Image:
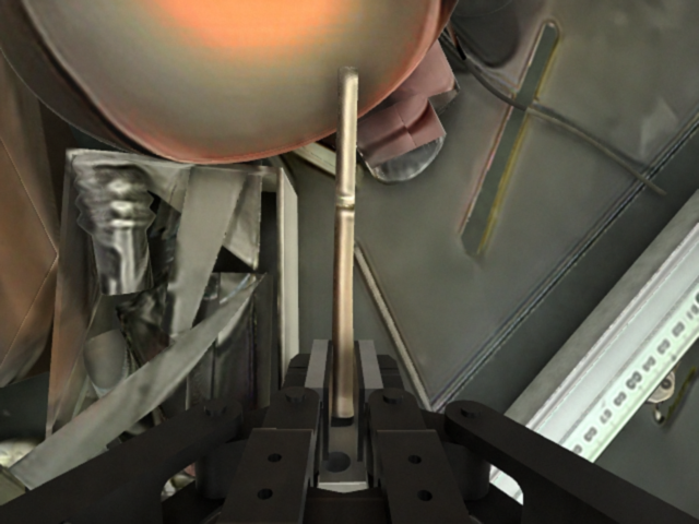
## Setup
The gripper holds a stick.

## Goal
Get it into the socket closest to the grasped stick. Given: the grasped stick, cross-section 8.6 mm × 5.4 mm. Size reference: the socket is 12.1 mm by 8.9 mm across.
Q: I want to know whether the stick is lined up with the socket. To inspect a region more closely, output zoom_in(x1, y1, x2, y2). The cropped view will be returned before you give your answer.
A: zoom_in(300, 320, 420, 440)
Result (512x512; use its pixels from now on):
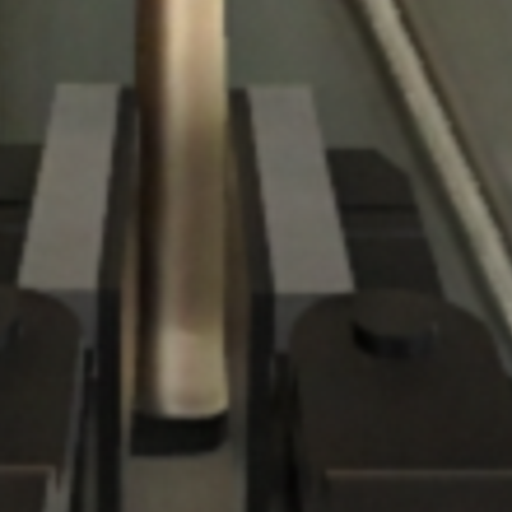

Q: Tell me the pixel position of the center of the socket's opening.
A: (156, 421)

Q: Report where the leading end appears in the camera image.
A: (179, 402)

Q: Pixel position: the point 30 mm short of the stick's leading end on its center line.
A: (184, 71)

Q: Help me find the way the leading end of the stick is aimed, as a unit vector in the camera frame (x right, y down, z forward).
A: [-0.02, 0.97, 0.24]

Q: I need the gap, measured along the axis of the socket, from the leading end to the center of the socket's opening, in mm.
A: 0.4 mm

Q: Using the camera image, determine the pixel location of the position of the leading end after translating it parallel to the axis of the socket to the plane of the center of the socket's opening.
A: (179, 406)

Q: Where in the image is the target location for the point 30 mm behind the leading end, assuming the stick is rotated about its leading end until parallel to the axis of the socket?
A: (174, 78)

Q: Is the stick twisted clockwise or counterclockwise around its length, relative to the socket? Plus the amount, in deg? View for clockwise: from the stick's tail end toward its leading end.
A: counterclockwise, 1 deg

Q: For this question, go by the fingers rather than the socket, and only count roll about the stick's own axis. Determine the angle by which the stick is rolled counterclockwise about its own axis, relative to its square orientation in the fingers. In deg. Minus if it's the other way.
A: 1

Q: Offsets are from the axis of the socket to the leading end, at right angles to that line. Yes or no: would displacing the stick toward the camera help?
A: Yes

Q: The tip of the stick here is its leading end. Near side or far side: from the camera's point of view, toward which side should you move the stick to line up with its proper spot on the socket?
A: Near side

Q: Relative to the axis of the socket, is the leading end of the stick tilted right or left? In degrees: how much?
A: left, 1 deg

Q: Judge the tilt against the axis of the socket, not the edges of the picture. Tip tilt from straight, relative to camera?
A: 2° toward the camera.
